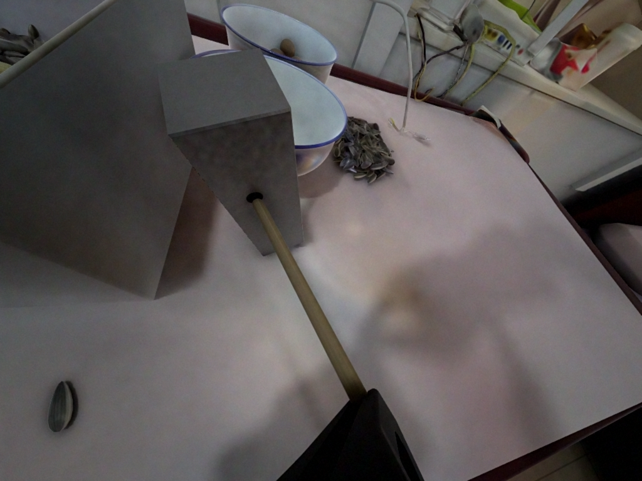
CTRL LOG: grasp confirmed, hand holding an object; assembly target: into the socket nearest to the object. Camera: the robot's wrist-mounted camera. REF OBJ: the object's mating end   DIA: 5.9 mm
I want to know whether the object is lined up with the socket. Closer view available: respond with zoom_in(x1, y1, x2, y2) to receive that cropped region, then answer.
zoom_in(210, 170, 310, 270)
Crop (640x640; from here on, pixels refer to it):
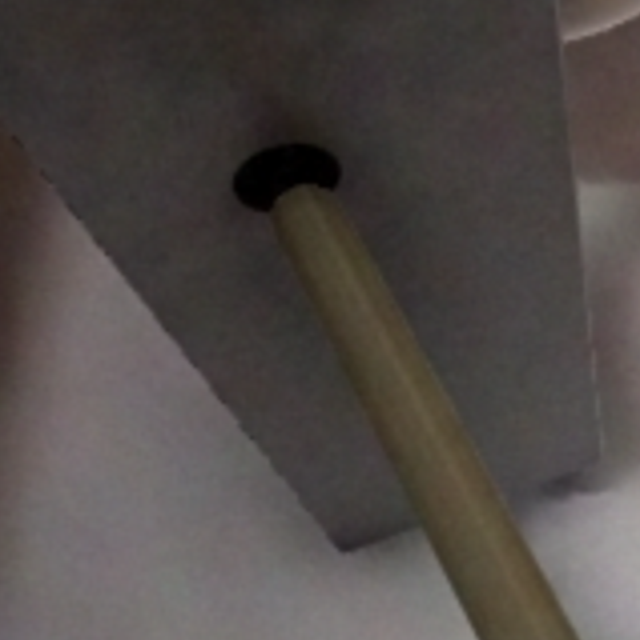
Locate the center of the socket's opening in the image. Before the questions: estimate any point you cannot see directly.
[287, 179]
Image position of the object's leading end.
[297, 199]
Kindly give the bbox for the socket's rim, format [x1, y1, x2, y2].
[237, 147, 335, 209]
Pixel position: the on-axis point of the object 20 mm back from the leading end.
[407, 408]
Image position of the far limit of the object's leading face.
[303, 218]
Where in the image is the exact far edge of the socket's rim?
[297, 207]
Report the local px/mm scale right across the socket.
13.2
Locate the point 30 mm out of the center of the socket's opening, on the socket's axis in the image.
[401, 514]
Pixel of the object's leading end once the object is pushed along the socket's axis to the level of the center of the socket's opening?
[291, 183]
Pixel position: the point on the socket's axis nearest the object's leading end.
[293, 195]
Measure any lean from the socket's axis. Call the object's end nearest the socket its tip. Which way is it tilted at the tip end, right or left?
left
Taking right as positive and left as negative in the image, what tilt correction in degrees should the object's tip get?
8°
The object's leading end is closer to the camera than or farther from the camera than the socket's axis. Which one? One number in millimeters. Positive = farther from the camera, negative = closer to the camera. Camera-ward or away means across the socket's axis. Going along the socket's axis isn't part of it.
+1
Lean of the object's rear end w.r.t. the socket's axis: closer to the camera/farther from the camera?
Farther
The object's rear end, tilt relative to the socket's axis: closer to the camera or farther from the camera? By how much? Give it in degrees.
3° farther
